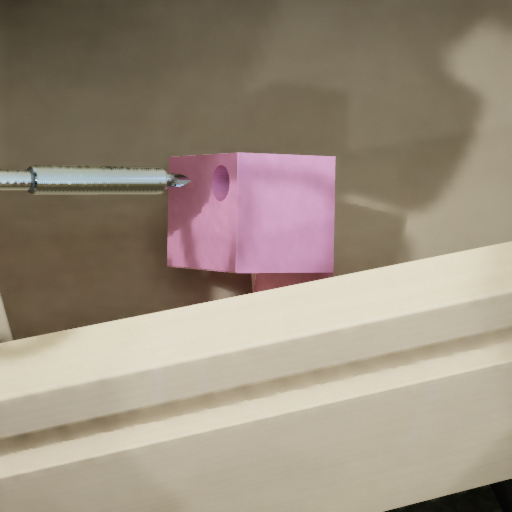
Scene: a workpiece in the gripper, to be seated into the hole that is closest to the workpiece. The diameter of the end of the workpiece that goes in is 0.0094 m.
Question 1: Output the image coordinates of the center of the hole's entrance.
(220, 183)
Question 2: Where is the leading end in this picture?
(190, 180)
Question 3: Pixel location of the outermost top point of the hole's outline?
(221, 164)
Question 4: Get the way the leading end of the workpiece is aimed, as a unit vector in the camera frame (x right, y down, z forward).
[0.86, -0.03, 0.51]
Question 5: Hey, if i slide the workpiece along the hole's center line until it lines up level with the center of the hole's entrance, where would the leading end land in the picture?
(224, 181)
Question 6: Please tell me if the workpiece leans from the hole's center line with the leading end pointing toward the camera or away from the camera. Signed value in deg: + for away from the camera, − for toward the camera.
1
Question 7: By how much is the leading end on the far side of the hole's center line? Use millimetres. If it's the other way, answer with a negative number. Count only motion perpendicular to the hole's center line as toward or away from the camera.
-2.9
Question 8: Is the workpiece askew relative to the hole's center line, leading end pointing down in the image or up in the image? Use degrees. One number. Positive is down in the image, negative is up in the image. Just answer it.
-1
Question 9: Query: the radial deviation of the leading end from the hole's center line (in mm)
3.0 mm
